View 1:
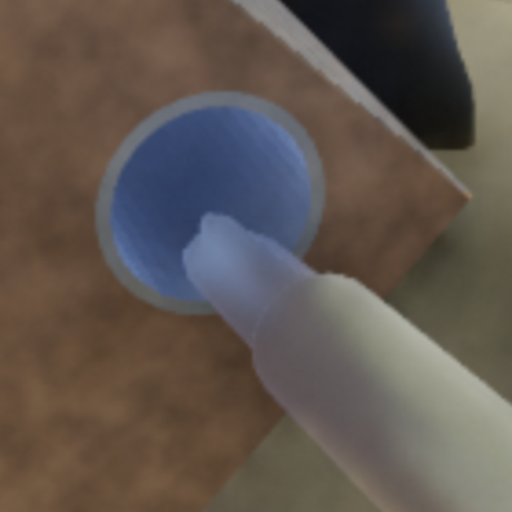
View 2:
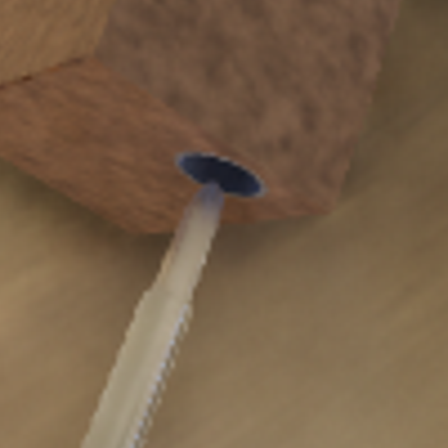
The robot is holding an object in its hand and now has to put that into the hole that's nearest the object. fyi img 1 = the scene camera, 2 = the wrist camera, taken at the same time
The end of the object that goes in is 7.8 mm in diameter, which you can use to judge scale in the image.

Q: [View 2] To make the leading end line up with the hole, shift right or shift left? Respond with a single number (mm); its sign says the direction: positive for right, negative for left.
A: +0.5

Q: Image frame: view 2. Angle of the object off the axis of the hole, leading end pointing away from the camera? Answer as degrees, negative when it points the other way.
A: +8

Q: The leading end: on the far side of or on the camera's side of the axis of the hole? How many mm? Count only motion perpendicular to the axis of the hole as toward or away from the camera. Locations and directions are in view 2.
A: 1.7 mm to the far side
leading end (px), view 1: (204, 235)
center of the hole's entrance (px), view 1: (212, 206)
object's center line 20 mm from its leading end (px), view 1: (308, 331)
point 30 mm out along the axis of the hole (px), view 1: (372, 431)
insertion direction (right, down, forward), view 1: [-0.29, -0.53, 0.79]
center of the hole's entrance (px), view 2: (220, 175)
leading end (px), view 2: (214, 181)
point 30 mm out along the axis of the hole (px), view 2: (153, 353)
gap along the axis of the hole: 0.7 mm
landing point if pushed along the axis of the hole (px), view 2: (216, 177)
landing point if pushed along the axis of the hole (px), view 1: (201, 230)

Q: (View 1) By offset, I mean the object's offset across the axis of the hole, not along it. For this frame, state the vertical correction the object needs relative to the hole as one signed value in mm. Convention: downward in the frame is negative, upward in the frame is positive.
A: +1.6 mm
